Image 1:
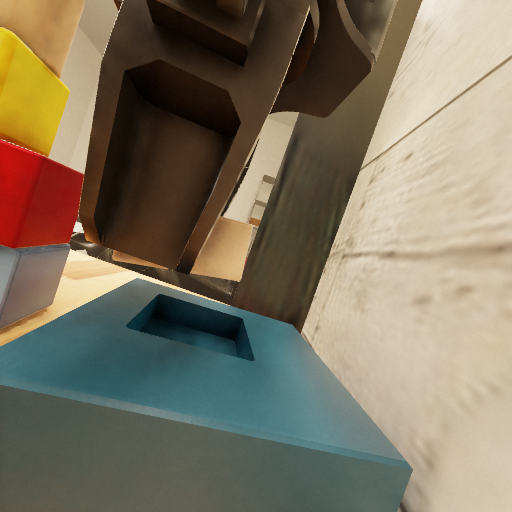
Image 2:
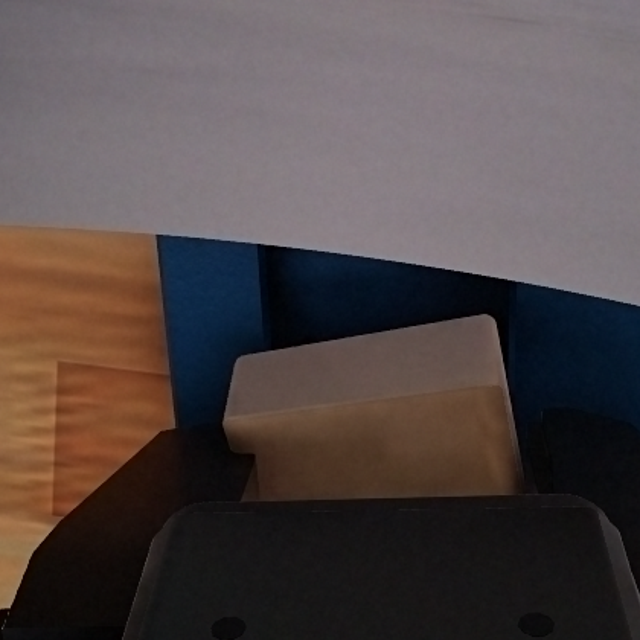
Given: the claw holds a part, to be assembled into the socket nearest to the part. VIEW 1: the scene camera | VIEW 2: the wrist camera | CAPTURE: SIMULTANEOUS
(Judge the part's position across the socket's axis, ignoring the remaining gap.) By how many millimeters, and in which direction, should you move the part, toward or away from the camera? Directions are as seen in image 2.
10 mm toward the camera

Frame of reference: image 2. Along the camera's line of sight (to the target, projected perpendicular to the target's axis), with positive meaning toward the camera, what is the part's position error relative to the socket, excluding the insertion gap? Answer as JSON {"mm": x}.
{"mm": -10}

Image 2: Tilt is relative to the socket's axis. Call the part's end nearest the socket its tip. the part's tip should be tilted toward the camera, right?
no

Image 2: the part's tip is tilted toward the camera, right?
yes

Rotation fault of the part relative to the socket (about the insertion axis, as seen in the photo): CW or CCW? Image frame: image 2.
CCW

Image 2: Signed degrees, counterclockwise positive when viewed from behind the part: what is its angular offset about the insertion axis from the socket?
+10
